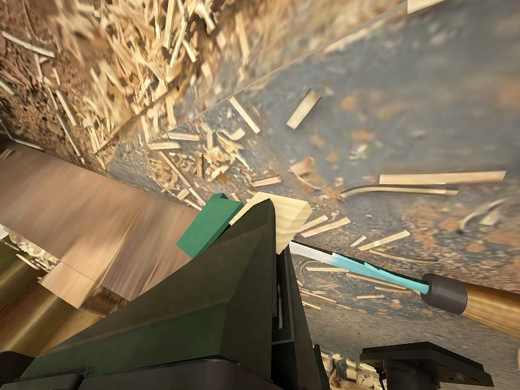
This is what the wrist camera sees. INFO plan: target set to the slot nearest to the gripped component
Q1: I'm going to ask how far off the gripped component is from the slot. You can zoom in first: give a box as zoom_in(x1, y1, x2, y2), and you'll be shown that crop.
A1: zoom_in(190, 120, 330, 260)
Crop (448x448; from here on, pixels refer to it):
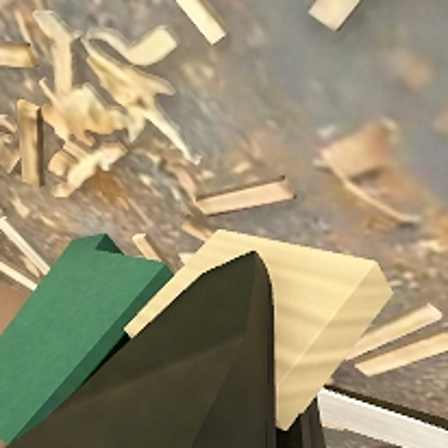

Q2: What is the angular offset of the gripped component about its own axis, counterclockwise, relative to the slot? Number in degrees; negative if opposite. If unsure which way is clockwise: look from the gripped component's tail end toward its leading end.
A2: -0.4

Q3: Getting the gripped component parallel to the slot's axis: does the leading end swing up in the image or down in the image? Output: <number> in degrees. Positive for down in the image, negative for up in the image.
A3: 4.5

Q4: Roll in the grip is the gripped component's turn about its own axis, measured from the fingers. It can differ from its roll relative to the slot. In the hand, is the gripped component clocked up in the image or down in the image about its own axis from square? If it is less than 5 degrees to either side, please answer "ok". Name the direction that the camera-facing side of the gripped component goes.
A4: ok

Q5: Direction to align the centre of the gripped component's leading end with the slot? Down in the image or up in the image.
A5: Down

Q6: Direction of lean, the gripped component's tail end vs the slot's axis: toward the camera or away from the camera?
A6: Toward

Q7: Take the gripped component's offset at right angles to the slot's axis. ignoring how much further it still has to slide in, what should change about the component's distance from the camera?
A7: make it farther

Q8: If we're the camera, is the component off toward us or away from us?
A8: toward us
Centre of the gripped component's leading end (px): (182, 289)
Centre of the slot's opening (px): (127, 354)
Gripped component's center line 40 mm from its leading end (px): (316, 337)
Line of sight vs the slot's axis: 34.6 degrees
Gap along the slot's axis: 22.9 mm
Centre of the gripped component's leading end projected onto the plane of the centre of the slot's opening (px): (126, 276)
